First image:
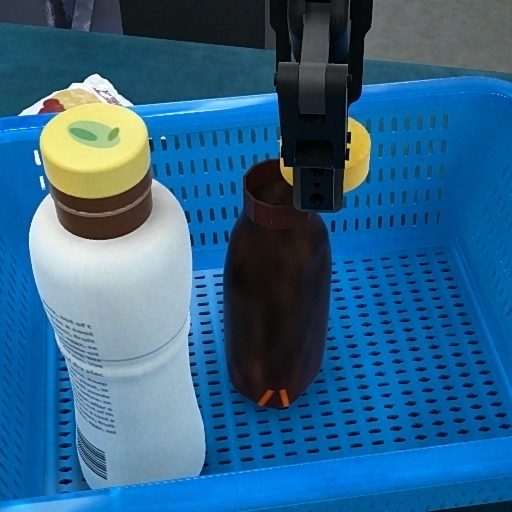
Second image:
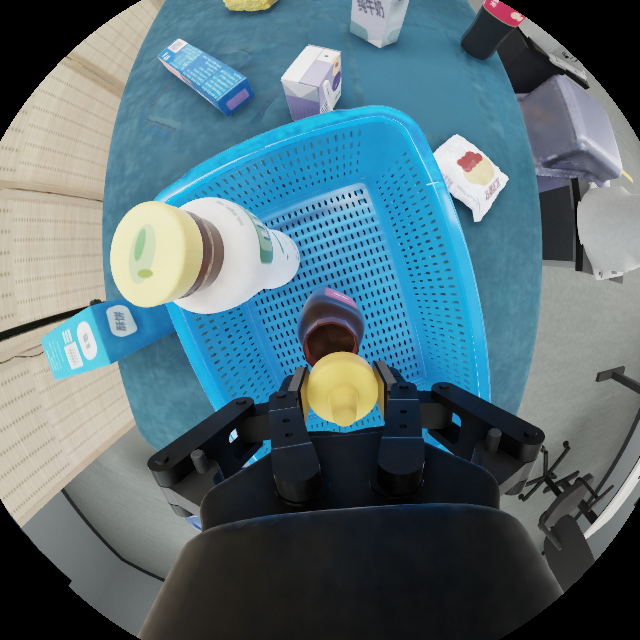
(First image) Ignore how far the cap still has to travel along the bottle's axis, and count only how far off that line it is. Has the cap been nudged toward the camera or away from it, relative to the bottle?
Away from it
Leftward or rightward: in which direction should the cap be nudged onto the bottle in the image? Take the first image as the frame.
Leftward
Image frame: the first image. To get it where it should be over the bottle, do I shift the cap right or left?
left
